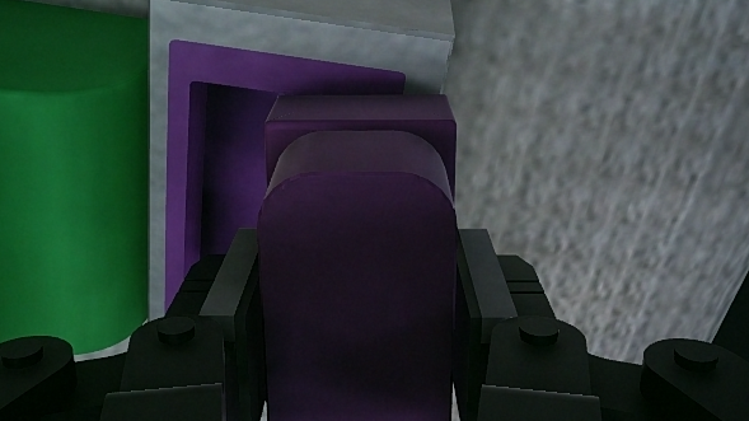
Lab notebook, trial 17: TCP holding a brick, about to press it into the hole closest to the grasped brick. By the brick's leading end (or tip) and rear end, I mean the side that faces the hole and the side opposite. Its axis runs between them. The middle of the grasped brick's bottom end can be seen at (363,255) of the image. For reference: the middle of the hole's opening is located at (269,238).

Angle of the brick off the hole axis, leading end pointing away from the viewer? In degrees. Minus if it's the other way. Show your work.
Leading end at (363,255)
30 mm back along its center line: (360,332)
If it were straight, that would be at (357,369)
The difference has a component of 33.0 px toward the viewer
At about 4.57 px/mm, that's 33.0 / 4.57 = 7.2 mm
Its rear end leans asin(7.2 / 30) = 14° that way, so its leading end points away from the viewer
Answer: 14

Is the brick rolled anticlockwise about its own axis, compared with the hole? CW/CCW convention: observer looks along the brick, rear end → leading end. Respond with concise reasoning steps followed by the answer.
Across its leading end, its midline runs from (282,255) to (444,254)
Matched to the hole, that would run from (283,243) to (443,266)
So it's rolled about 9° anticlockwise
Answer: Yes

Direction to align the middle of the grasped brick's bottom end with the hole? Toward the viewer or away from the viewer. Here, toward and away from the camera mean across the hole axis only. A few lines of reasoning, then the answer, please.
Leading end at (363,255), hole at (269,238)
Gap along the axis ≈ 8.4 mm
Pushed straight in, it lands at (364,229)
Its miss has a component of 21.7 px toward the viewer
Scale that way ≈ 3.99 px/mm
Offset = 21.7 / 3.99 = 5.4 mm
Answer: Away

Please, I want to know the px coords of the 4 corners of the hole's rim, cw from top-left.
(189,80), (379,107), (334,365), (181,345)

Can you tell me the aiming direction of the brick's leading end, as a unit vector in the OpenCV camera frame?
[0.02, -0.34, 0.94]
